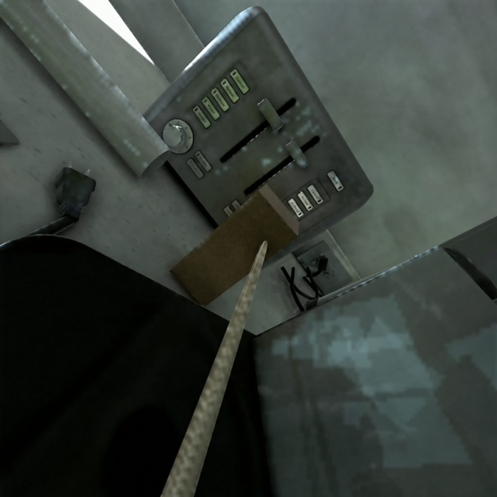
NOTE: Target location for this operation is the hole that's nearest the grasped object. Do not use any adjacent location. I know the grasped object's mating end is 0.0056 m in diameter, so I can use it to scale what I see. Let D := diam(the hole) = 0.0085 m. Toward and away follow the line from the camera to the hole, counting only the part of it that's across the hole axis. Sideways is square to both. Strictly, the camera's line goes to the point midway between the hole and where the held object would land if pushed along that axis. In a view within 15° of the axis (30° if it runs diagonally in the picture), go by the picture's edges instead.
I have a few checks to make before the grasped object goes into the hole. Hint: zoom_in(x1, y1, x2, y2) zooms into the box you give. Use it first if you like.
zoom_in(220, 170, 320, 270)
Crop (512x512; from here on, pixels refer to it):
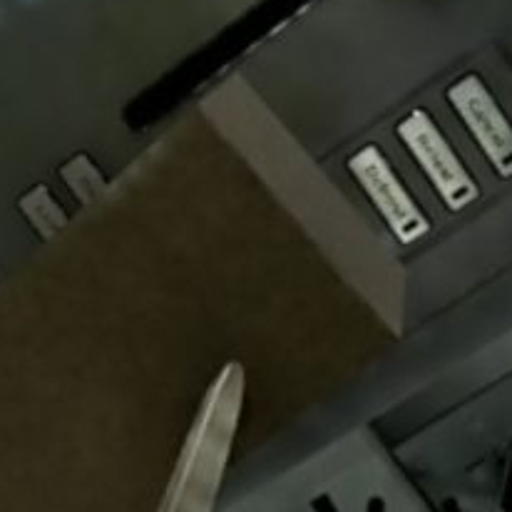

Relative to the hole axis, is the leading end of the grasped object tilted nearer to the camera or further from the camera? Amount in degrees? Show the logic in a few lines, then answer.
Leading end at (234,368)
30 mm back along its center line: (208,442)
If it were straight, that would be at (203,439)
The difference has a component of 0.1 px further from the camera
At about 6.92 px/mm, that's 0.1 / 6.92 = 0.0 mm
Its tail end leans asin(0.0 / 30) = 0° that way
=> 0 degrees

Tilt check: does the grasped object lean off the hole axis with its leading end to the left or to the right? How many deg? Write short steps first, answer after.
Leading end at (234,368)
30 mm back along its center line: (208,442)
If it were straight, that would be at (203,439)
The difference has a component of 6.1 px to the right
At about 7.56 px/mm, that's 6.1 / 7.56 = 0.8 mm
Its tail end leans asin(0.8 / 30) = 2° that way, so its leading end points to the left
=> Left, 2 degrees

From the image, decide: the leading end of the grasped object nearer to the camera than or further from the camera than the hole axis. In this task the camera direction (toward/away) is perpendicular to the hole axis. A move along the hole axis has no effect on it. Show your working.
Leading end at (234,368), hole at (226,410)
Gap along the axis ≈ 4.9 mm
Pushed straight in, it lands at (238,358)
Its miss has a component of 52.8 px nearer to the camera
Scale that way ≈ 5.92 px/mm
Offset = 52.8 / 5.92 = 8.9 mm
=> Nearer
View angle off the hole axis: 22 degrees
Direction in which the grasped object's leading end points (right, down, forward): [0.17, -0.35, 0.92]
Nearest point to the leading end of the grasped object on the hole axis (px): (222,421)
